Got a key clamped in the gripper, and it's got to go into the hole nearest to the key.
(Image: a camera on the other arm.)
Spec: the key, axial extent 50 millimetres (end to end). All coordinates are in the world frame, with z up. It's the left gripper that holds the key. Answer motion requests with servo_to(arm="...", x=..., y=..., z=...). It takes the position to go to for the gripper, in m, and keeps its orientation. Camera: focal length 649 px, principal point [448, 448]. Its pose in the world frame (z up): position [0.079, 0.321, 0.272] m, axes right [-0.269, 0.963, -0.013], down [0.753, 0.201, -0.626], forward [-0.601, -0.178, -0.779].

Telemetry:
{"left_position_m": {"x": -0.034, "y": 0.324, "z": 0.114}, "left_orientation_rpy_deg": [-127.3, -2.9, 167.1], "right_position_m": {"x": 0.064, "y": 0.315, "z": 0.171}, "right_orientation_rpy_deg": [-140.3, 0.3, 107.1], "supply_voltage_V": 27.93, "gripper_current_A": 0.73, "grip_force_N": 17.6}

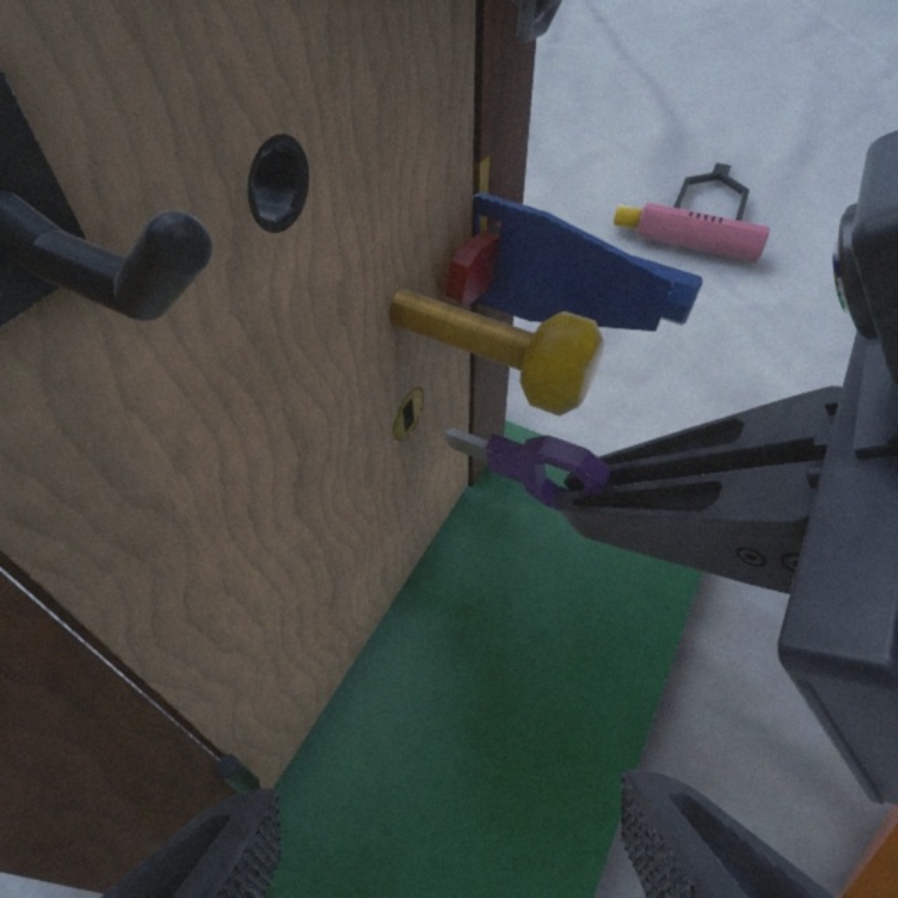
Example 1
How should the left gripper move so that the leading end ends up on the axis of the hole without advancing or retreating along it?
servo_to(arm="left", x=-0.041, y=0.325, z=0.107)
